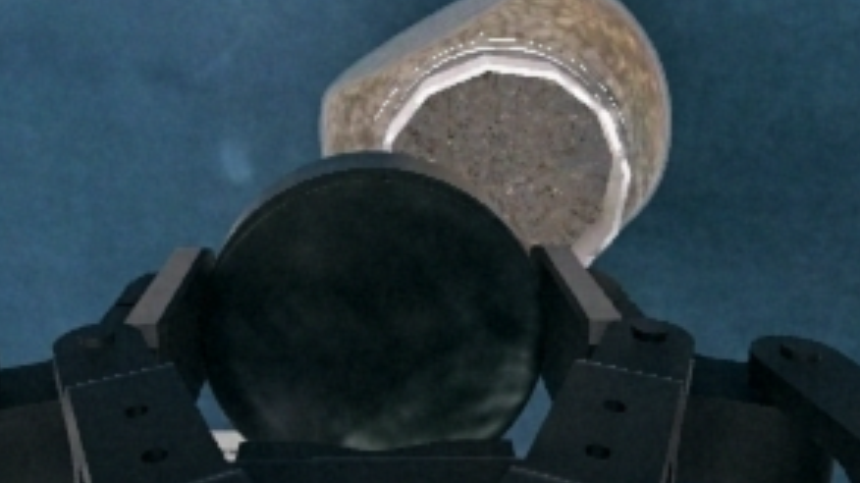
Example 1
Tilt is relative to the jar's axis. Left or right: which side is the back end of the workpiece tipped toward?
Right

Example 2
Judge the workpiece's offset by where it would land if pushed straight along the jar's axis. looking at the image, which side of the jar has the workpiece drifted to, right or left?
left

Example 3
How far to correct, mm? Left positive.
-26 mm

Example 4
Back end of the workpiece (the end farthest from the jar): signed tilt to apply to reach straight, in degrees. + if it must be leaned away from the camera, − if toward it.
3.8°

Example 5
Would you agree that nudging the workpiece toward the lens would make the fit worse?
No

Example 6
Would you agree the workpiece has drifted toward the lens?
No
